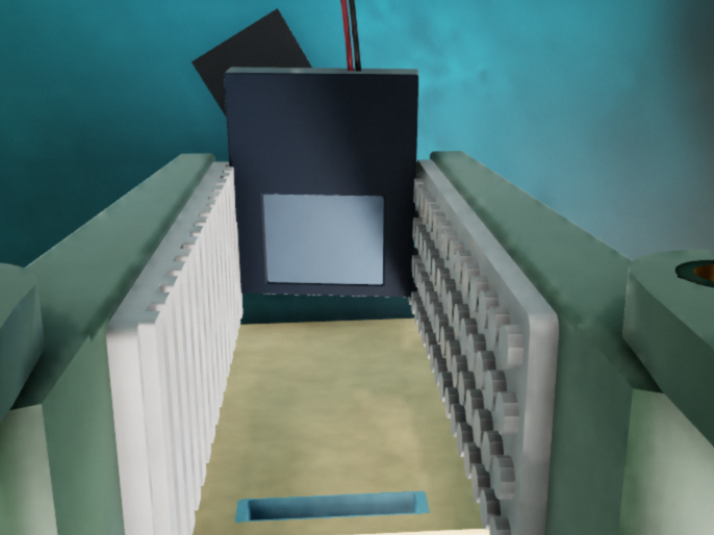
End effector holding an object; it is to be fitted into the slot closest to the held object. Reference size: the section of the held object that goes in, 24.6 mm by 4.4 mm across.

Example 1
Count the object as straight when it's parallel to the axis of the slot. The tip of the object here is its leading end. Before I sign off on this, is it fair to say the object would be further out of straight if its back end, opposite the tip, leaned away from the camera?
No
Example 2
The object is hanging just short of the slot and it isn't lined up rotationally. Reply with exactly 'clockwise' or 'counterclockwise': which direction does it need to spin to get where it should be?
counterclockwise
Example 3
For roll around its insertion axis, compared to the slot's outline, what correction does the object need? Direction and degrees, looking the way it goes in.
Counterclockwise 7°
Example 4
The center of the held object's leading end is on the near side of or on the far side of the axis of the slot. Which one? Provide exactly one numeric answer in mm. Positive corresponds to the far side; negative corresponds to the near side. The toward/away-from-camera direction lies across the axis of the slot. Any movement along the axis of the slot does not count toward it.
0.4
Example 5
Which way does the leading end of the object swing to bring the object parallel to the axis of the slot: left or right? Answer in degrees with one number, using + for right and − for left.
1
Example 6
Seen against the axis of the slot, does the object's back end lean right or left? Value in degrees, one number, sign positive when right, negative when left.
1
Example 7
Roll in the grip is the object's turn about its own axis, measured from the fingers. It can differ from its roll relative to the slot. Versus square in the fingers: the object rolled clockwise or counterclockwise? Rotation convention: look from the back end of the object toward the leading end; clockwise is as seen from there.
Clockwise
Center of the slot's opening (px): (332, 506)
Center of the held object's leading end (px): (326, 289)
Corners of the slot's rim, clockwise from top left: (248, 500), (415, 492), (419, 512), (245, 520)
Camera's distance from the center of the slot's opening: 14.0 cm
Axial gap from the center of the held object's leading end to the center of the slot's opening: 34.6 mm
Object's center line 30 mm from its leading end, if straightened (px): (318, 70)
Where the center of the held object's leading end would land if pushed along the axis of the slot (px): (333, 504)
